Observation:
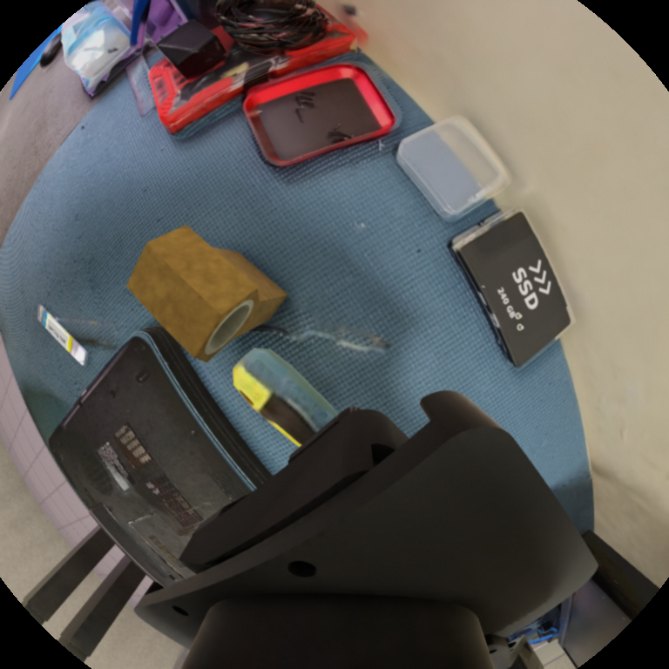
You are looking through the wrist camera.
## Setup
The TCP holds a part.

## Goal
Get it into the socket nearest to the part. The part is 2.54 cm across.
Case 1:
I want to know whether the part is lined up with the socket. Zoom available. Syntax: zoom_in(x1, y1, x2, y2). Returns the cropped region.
zoom_in(150, 230, 380, 460)
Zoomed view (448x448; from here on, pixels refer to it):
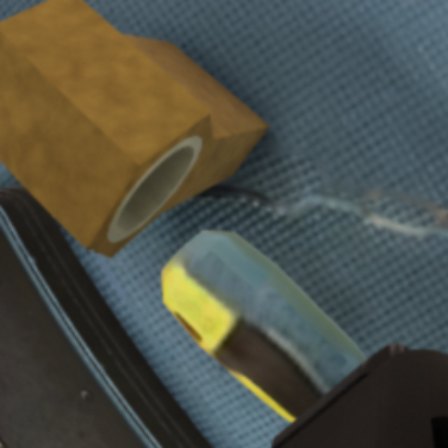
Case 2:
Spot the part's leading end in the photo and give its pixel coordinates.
(179, 249)
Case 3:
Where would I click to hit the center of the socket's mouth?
(156, 190)
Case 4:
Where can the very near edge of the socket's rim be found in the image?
(145, 178)
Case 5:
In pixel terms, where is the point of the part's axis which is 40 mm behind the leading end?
(310, 372)
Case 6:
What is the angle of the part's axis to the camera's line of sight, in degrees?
83°
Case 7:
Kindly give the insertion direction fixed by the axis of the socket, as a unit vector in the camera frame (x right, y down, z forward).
[-0.76, -0.65, -0.04]
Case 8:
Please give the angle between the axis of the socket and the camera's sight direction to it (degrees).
76°
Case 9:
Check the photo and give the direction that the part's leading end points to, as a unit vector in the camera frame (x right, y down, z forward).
[-0.72, -0.69, -0.04]
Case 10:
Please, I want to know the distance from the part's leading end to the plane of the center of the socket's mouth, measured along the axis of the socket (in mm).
14 mm
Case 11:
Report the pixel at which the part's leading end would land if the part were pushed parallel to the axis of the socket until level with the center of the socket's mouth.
(134, 208)
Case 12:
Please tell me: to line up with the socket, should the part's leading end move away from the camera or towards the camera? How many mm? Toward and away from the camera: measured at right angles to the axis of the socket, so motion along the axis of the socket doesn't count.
away, 4 mm
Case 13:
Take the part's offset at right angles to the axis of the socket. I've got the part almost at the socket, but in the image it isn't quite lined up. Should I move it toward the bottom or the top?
top
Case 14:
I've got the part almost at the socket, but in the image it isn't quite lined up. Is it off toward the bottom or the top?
bottom
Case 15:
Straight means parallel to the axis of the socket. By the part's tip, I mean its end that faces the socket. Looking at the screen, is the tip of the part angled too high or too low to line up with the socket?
Too high
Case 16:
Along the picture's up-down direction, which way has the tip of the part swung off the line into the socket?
Upward
